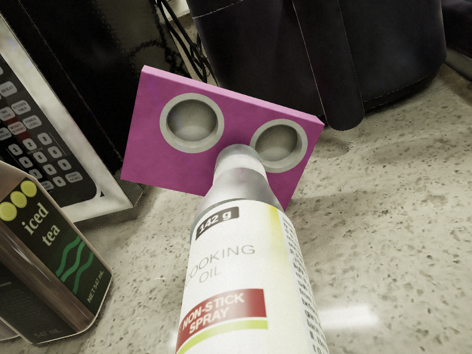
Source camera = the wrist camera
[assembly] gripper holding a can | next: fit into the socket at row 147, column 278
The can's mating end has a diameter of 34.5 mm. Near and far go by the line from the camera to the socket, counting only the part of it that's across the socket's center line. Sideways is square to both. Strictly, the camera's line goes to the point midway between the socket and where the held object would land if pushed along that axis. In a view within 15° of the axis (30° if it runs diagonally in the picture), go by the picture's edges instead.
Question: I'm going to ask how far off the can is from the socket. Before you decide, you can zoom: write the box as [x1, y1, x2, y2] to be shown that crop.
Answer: [80, 90, 330, 340]
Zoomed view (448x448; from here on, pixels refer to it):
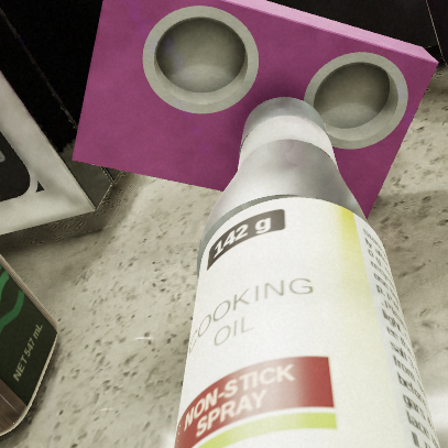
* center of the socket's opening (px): (356, 102)
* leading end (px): (284, 132)
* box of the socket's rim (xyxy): [313, 62, 398, 140]
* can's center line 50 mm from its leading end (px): (288, 198)
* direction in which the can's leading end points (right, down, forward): [-0.02, -0.48, 0.88]
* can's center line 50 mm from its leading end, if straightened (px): (305, 197)
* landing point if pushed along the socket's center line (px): (281, 122)
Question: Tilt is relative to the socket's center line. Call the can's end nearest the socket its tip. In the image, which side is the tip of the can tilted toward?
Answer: Right
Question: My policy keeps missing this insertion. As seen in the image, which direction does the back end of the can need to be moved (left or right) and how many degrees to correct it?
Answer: Right, 6 degrees
